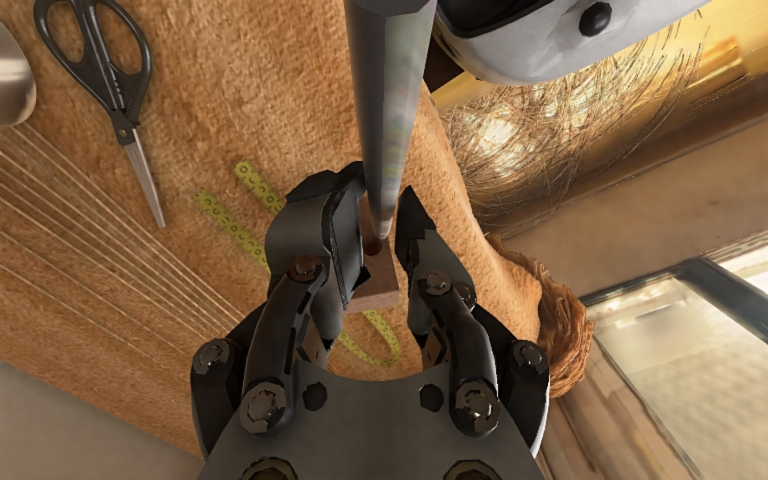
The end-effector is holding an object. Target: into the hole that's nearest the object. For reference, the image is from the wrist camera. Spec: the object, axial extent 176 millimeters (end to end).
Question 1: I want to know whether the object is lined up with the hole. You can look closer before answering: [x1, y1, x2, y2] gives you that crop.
[330, 180, 430, 280]
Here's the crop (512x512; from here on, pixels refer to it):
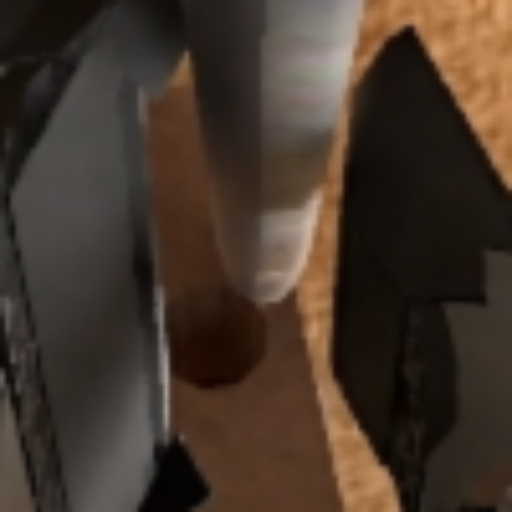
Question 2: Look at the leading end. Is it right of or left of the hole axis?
right
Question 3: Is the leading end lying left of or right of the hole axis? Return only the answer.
right
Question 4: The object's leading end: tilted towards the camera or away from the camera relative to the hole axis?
away
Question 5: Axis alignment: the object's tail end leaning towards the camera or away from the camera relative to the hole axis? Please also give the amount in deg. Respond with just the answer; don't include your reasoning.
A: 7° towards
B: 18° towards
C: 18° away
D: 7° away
B
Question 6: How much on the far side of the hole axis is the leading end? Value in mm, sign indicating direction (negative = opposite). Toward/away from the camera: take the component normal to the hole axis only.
8
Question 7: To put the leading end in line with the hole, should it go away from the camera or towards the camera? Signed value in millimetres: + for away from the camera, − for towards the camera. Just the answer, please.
-8
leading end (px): (262, 269)
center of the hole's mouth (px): (210, 335)
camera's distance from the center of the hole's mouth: 20.5 cm
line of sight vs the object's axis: 9°
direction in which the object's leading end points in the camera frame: [-0.02, 0.13, 0.99]
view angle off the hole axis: 24°
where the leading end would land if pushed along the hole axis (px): (262, 281)
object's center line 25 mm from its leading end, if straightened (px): (263, 179)
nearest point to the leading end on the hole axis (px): (210, 323)
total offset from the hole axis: 11 mm
